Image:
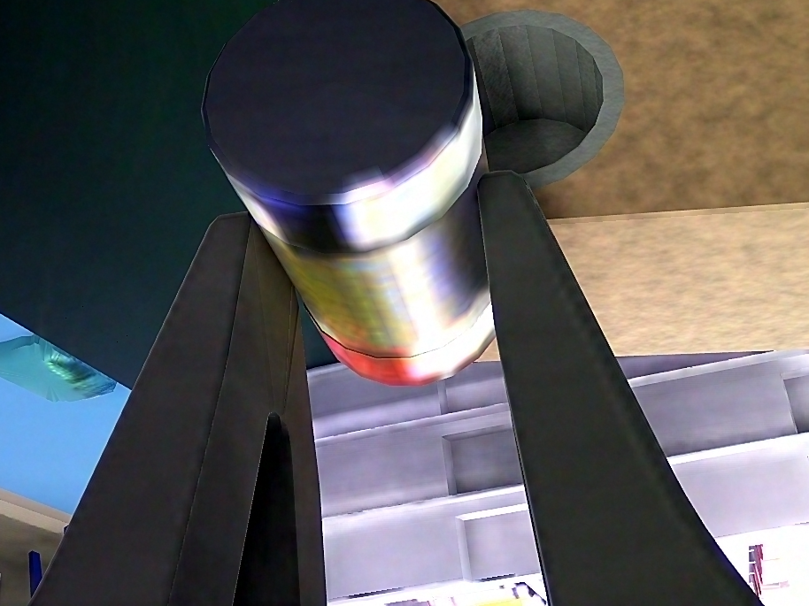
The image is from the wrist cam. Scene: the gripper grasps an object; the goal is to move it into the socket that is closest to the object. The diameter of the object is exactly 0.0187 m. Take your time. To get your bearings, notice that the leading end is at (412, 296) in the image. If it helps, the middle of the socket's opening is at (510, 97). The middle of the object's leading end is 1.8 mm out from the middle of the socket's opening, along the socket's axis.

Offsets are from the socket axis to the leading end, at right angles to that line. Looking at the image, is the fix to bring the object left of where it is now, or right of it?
The fix is to bring it right.
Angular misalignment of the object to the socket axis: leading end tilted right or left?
Left
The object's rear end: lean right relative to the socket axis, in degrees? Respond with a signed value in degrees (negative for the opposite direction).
4
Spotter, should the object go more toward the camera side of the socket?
No
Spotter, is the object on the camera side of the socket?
Yes
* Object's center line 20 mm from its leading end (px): (372, 188)
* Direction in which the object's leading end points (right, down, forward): [0.15, 0.45, 0.88]
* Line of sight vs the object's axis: 27°
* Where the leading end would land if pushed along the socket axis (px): (416, 304)
